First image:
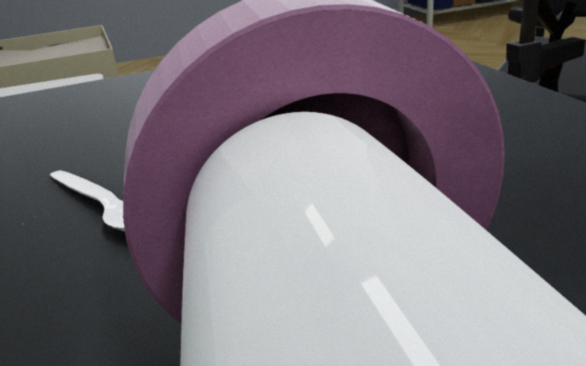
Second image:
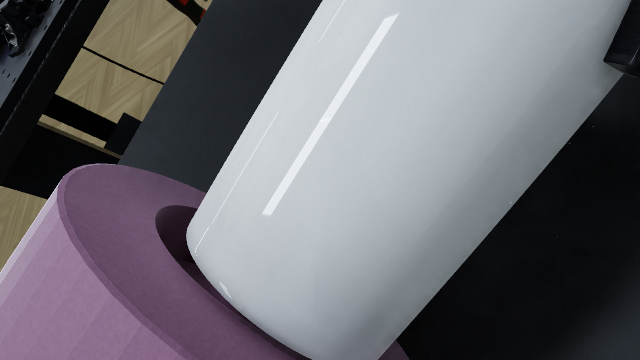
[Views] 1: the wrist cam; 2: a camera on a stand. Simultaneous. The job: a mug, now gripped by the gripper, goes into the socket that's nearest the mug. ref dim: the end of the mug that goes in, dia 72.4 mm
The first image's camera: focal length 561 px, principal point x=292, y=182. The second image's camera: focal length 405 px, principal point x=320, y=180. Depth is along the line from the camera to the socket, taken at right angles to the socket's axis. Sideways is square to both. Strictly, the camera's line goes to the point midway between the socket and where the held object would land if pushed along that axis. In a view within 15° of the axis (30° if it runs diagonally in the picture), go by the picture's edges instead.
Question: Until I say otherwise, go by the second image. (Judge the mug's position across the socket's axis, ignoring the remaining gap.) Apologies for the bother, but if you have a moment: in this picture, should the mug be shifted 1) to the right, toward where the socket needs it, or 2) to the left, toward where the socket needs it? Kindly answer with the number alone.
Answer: 2
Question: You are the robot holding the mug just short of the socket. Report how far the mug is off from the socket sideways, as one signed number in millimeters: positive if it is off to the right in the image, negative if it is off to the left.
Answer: +8 mm
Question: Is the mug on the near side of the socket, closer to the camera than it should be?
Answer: Yes
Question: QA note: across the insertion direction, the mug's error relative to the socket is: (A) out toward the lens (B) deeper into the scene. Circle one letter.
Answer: A
